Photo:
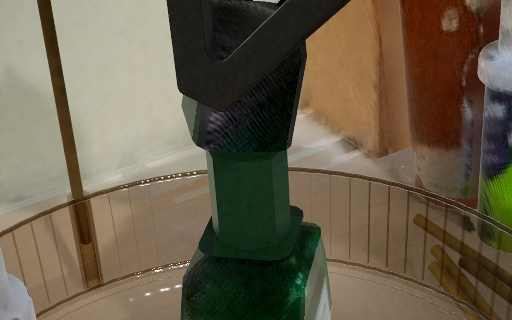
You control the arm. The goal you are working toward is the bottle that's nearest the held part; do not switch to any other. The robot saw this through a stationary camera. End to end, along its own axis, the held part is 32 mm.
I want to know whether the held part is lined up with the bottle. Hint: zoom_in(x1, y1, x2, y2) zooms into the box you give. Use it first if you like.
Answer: zoom_in(120, 0, 330, 210)
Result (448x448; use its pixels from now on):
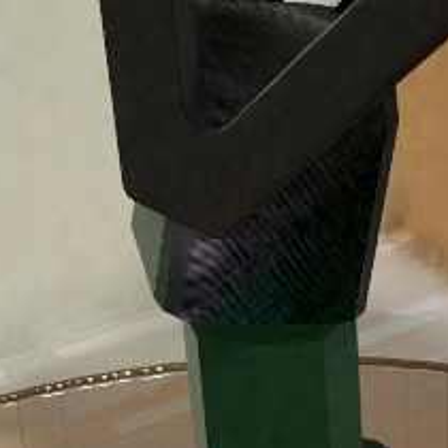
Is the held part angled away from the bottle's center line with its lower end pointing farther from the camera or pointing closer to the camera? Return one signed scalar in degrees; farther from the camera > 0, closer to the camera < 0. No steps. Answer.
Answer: 4
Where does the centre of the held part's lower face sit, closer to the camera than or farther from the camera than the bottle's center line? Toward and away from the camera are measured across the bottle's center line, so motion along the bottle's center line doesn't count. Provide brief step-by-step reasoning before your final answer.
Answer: Lower end at (246, 261), bottle at (268, 307)
Gap along the axis ≈ 6.5 mm
Pushed straight on, it lands at (249, 304)
Its miss has a component of 5.0 px farther from the camera
Scale that way ≈ 3.56 px/mm
Offset = 5.0 / 3.56 = 1.4 mm
=> farther
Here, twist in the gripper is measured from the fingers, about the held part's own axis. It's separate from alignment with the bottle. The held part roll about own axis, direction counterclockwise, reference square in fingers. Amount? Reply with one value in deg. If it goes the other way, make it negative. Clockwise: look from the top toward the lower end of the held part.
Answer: 31
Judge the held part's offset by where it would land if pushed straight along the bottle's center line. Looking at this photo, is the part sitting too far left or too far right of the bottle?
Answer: It's sitting too far left.
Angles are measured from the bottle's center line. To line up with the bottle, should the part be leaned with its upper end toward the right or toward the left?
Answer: Its upper end should be leaned toward the left.
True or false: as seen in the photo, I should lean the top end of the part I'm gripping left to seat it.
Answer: True
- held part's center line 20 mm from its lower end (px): (267, 131)
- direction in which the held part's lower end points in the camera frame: [-0.15, 0.83, 0.54]
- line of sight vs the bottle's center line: 61 deg
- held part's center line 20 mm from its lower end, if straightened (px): (235, 127)
